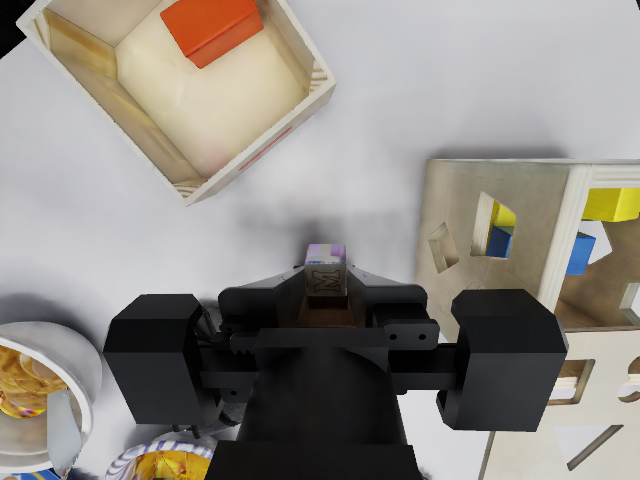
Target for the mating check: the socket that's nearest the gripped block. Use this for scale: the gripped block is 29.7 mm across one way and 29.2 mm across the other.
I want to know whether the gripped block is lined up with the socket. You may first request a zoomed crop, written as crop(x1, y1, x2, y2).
crop(280, 220, 380, 320)
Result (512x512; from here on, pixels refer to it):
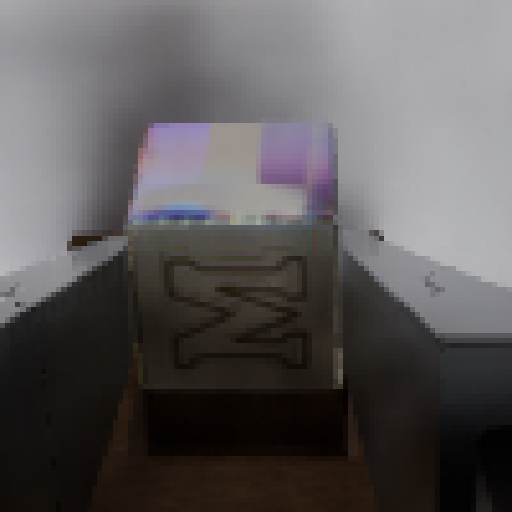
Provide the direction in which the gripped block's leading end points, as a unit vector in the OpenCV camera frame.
[0.05, 0.89, 0.46]
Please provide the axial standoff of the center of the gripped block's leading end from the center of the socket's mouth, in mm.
5.5 mm
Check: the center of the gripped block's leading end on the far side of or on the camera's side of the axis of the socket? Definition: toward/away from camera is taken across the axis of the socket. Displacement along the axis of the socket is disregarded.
Far side
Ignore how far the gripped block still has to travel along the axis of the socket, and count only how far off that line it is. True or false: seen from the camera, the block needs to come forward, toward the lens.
True
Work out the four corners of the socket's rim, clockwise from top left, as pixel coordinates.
[144, 347], [348, 347], [360, 457], [123, 456]
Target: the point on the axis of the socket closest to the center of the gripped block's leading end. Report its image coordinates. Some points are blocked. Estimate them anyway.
[243, 365]
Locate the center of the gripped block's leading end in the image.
[243, 333]
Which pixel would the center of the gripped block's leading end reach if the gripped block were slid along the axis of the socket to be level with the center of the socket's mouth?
[244, 365]
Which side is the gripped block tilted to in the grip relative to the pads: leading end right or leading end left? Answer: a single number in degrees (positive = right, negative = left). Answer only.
0
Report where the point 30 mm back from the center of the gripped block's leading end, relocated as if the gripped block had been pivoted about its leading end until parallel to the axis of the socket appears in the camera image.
[240, 152]
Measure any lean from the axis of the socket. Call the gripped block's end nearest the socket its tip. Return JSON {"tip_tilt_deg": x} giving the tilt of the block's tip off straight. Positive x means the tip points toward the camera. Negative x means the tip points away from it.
{"tip_tilt_deg": -10}
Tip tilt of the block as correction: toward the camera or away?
As correction, the tip should be tilted 10° toward the camera.
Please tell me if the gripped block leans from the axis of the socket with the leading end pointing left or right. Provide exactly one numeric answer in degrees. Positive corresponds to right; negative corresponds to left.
1
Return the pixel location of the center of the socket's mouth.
[243, 398]
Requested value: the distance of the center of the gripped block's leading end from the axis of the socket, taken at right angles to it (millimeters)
10.2 mm
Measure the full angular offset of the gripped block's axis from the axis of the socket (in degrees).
10°
